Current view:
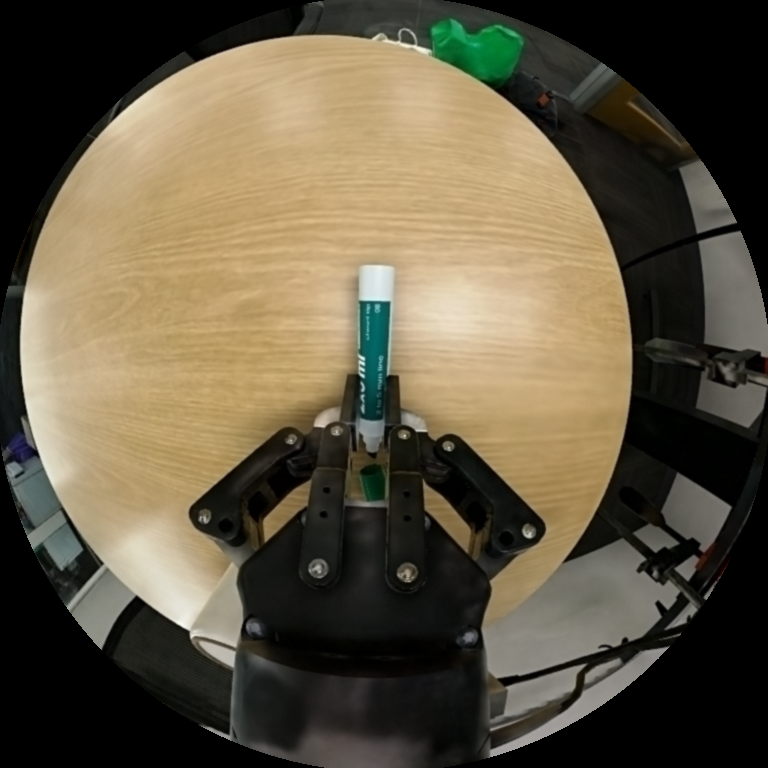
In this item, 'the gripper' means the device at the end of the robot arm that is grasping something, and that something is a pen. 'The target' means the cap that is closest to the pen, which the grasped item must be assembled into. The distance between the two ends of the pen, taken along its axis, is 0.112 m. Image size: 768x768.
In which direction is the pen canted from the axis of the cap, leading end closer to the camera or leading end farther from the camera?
Farther
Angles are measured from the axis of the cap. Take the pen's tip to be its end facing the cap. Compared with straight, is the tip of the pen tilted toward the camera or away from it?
The tip is tilted 9.3° away from the camera.
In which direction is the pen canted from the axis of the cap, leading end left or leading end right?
Left
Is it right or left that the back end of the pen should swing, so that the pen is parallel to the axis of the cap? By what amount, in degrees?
13.3° left
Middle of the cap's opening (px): (370, 469)
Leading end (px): (373, 457)
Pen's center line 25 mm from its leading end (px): (374, 422)
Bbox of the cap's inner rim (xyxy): [360, 464, 380, 475]
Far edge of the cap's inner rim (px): (369, 465)
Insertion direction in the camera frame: [0.22, 0.95, 0.20]
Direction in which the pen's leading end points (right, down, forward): [-0.04, 0.95, 0.32]
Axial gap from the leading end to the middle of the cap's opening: 8.2 mm
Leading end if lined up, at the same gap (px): (367, 458)
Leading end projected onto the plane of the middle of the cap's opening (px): (376, 468)
